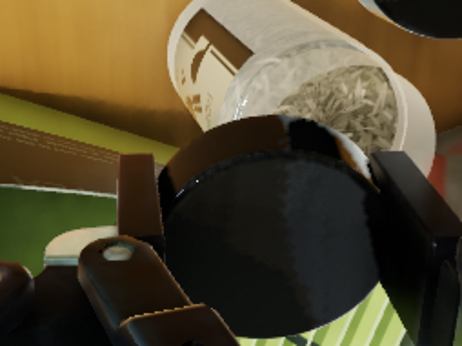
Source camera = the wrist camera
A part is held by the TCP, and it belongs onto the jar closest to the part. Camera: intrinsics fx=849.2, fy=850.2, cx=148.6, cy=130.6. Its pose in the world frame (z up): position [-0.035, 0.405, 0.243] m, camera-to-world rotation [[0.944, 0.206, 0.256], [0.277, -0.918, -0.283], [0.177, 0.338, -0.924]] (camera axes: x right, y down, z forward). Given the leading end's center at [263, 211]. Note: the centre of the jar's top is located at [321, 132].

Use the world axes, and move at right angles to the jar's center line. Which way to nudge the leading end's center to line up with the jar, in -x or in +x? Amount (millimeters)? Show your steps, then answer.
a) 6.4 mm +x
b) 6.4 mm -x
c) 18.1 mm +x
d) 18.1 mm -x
Move right ≈ 20.8 mm, along [0.96, 0.28, 0.00]
Move down in the image ≈ -6.5 mm, along [0.28, -0.96, 0.00]
x: 20.8 × 0.96 + -6.5 × 0.28 = 18.1 mm
Answer: c
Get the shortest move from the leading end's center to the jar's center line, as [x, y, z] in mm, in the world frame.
[18.2, 12.1, 0.0]
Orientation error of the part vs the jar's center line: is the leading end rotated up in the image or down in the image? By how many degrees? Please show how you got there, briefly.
Leading end at [263, 211]
10 mm back along its center line: [270, 245]
If it were straight, that would be at [279, 234]
The difference has a component of 10.6 px down in the image
At about 4.83 px/mm, that's 10.6 / 4.83 = 2.2 mm
Its tail end leans asin(2.2 / 10) = 13° that way, so its leading end points up in the image
Answer: 13° up
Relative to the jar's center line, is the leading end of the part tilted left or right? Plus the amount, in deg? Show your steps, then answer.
Leading end at [263, 211]
10 mm back along its center line: [270, 245]
If it were straight, that would be at [279, 234]
The difference has a component of 7.9 px left
At about 5.18 px/mm, that's 7.9 / 5.18 = 1.5 mm
Its tail end leans asin(1.5 / 10) = 9° that way, so its leading end points right
Answer: 9° right
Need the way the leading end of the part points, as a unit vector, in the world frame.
[0.09, 0.25, -0.96]
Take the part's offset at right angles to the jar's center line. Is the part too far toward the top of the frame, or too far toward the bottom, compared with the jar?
Too far toward the bottom
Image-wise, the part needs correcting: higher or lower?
Higher
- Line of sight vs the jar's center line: 30°
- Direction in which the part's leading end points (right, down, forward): [-0.02, -0.54, 0.84]
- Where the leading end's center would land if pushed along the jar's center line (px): [230, 165]
